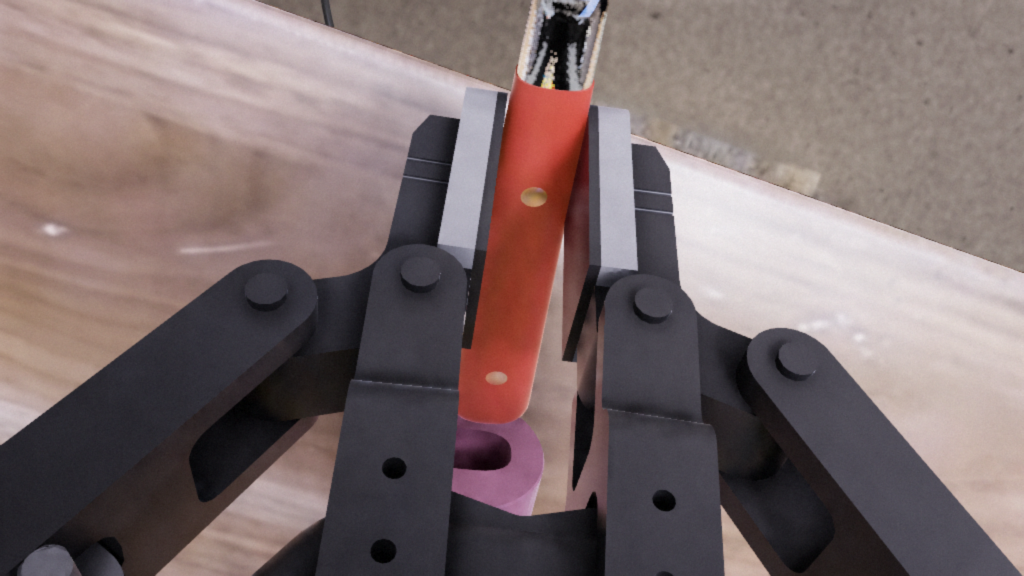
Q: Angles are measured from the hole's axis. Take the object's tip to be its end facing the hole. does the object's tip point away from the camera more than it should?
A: yes

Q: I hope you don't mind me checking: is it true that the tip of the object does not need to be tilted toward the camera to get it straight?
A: No

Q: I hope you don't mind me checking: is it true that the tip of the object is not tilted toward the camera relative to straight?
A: Yes

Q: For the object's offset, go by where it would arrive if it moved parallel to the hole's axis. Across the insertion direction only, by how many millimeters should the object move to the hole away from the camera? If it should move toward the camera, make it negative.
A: -5.3 mm

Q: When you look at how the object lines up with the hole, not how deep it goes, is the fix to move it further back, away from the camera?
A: No

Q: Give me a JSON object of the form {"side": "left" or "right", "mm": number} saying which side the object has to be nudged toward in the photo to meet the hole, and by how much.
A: {"side": "left", "mm": 2.0}

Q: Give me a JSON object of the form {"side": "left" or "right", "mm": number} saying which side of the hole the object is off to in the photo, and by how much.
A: {"side": "right", "mm": 2.0}
